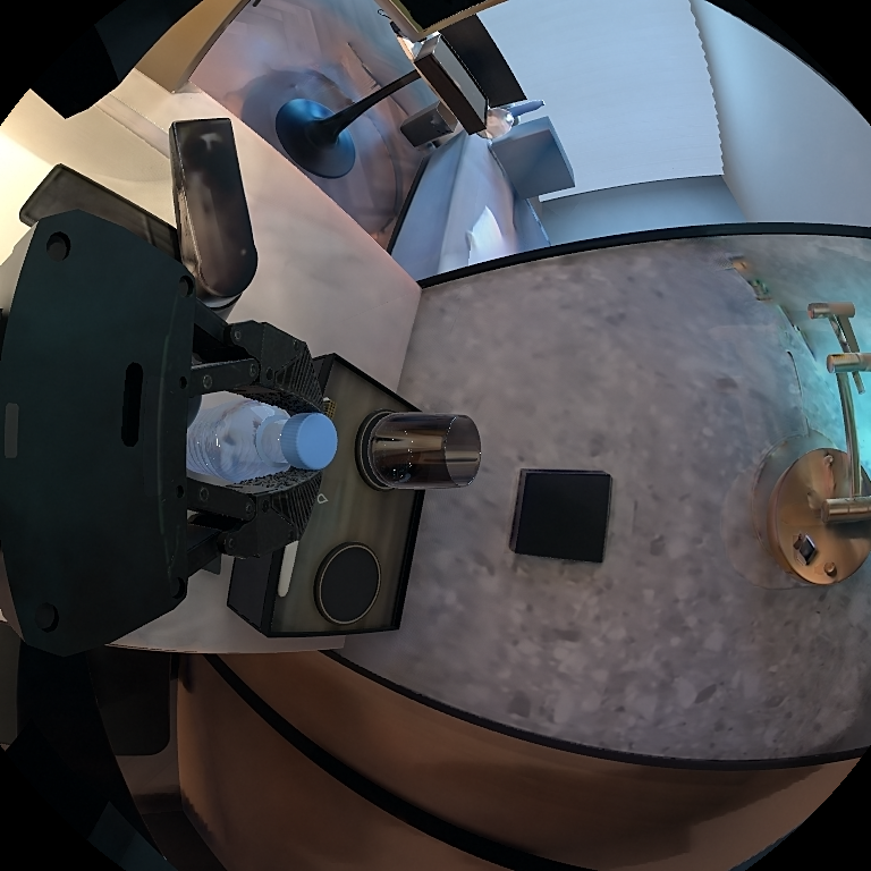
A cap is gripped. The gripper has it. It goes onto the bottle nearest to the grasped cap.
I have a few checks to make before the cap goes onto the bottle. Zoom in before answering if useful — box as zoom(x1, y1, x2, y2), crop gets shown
zoom(230, 380, 350, 500)
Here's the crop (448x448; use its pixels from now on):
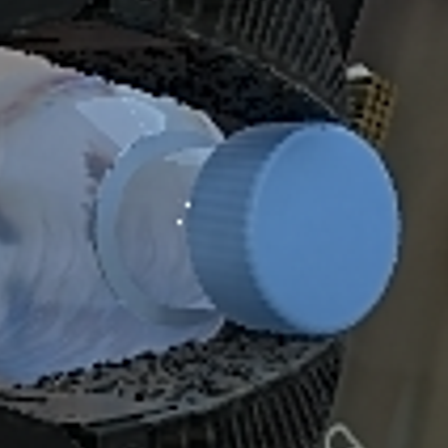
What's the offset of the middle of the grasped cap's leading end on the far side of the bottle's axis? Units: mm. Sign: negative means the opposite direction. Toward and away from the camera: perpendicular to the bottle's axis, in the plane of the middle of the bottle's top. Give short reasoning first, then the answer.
Leading end at x=266, y=227, bottle at x=214, y=228
Gap along the axis ≈ 15.2 mm
Pushed straight on, it lands at x=212, y=228
Its miss has a component of 1.5 px to the near side
Scale that way ≈ 5.3 px/mm
Offset = 1.5 / 5.3 = 0.3 mm
Final answer: -0.3
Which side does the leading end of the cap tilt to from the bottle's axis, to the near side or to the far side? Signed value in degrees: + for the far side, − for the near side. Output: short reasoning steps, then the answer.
Leading end at x=266, y=227
10 mm back along its center line: x=311, y=228
If it were straight, that would be at x=305, y=227
The difference has a component of 5.4 px to the far side
At about 5.58 px/mm, that's 5.4 / 5.58 = 1.0 mm
Its back end leans asin(1.0 / 10) = 6° that way, so its leading end points to the near side
Final answer: -6
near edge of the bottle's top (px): x=144, y=229
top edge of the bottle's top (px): x=213, y=146
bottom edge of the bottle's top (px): x=215, y=310
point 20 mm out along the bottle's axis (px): x=286, y=227
